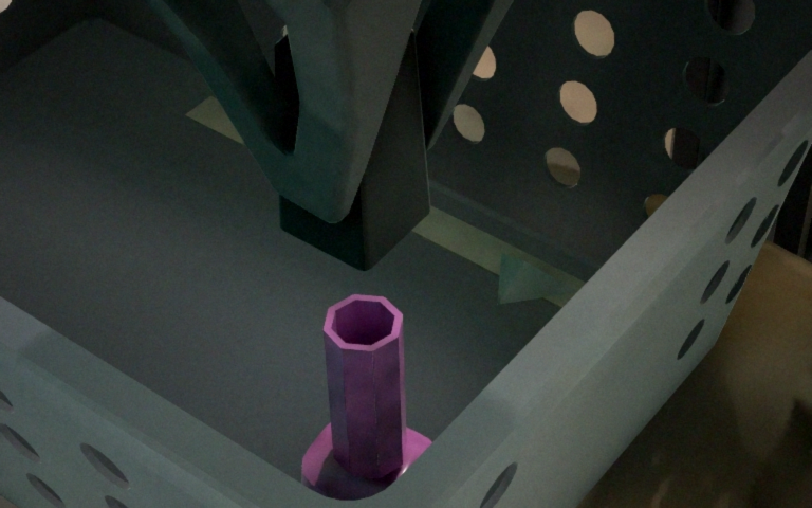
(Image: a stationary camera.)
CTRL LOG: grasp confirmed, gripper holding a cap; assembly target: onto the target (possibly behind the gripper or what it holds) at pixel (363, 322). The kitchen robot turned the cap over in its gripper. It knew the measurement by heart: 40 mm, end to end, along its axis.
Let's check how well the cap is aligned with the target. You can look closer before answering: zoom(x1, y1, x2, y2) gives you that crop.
zoom(220, 120, 510, 410)
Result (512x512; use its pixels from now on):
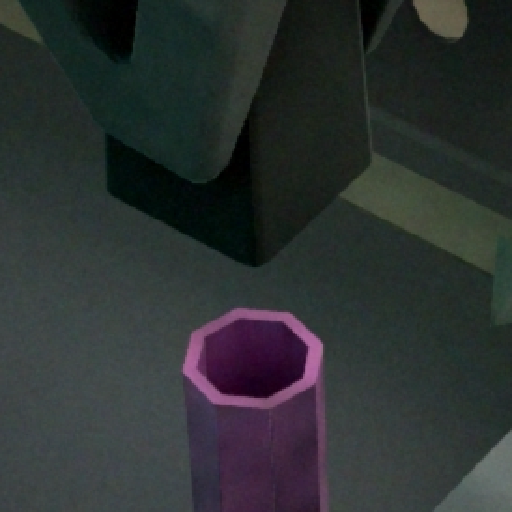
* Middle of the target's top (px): (253, 357)
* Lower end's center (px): (239, 173)
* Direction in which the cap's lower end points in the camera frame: [0.02, 0.71, 0.70]
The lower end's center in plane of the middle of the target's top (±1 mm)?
No
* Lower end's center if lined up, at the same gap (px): (242, 162)
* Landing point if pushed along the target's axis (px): (251, 369)
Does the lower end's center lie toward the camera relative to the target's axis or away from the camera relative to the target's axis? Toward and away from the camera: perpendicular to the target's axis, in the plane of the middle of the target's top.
Toward
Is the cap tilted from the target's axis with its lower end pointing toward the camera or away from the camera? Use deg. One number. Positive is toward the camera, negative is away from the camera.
-1
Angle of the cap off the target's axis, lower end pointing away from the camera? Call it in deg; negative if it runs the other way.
1
